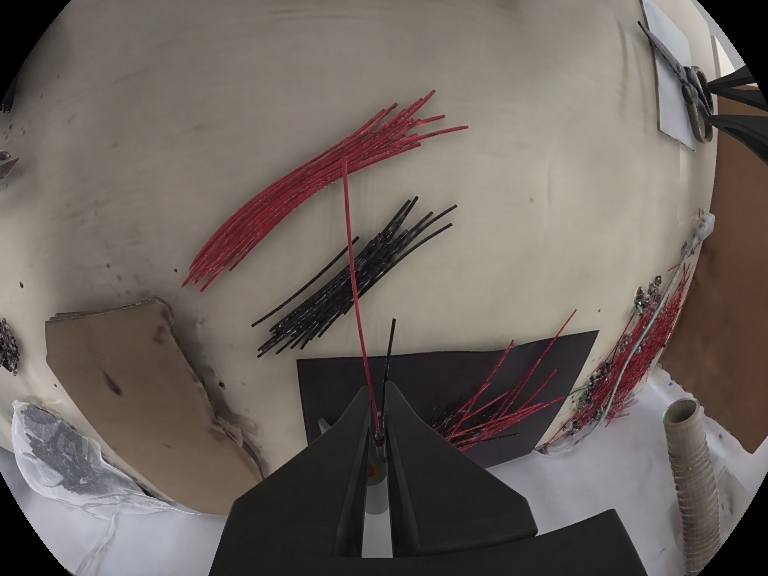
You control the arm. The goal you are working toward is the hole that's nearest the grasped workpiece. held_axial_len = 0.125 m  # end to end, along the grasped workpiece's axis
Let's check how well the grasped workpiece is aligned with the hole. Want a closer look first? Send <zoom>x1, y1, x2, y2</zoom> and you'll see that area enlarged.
<zoom>320, 400, 420, 500</zoom>
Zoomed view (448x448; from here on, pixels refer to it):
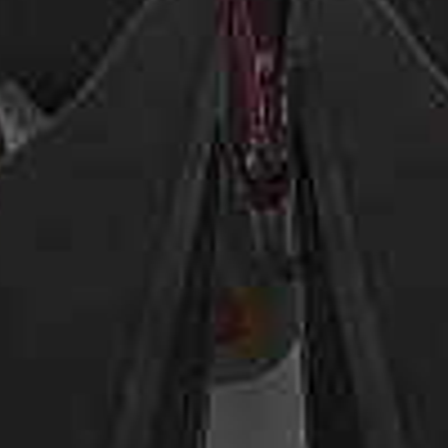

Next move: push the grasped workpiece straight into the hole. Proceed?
No. Swing the grasped workpiece's tail end 5° closer to the camera, pivoting on its leading end. Move the grasped workpiece 6.7 mm left and 6.5 mm closer to the camera. Then slide it straight in.

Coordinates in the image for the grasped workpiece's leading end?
(276, 254)

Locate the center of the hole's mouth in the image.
(219, 316)

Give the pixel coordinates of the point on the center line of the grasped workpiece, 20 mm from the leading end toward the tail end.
(261, 134)

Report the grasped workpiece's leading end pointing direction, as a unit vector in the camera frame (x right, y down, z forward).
[0.07, 0.93, 0.35]

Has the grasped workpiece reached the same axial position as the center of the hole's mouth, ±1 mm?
Yes

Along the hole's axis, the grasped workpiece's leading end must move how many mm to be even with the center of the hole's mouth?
0.4 mm

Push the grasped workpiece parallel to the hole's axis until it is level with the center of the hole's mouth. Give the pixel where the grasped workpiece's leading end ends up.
(276, 256)

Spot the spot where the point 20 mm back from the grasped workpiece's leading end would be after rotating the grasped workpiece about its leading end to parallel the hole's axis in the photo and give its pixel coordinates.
(264, 148)

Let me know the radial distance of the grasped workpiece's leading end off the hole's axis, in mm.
9.4
